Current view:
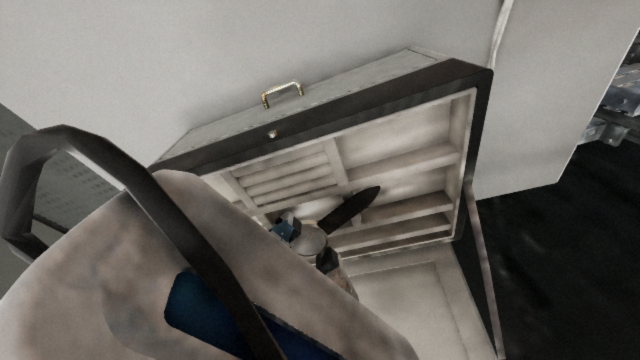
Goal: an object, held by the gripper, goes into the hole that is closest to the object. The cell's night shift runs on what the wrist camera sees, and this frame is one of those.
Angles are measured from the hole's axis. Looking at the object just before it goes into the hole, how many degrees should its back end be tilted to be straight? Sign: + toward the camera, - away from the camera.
-15°

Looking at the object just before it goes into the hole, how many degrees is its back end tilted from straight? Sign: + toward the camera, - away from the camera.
+15°

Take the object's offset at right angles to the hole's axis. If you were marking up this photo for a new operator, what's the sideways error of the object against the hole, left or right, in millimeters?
Left, 2 mm

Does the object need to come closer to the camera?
Yes.

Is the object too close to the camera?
No.

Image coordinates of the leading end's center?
[307, 235]

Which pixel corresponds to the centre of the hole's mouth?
[310, 220]

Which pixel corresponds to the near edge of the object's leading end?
[307, 219]

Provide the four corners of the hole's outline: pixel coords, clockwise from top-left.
[263, 214], [341, 193], [353, 226], [285, 242]

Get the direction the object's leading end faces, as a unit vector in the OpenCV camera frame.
[-0.05, -0.41, 0.91]

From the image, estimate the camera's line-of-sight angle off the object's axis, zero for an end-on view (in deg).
40 degrees

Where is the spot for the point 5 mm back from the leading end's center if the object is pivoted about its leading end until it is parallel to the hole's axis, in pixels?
[307, 240]

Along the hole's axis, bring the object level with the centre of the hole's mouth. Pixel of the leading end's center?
[307, 224]
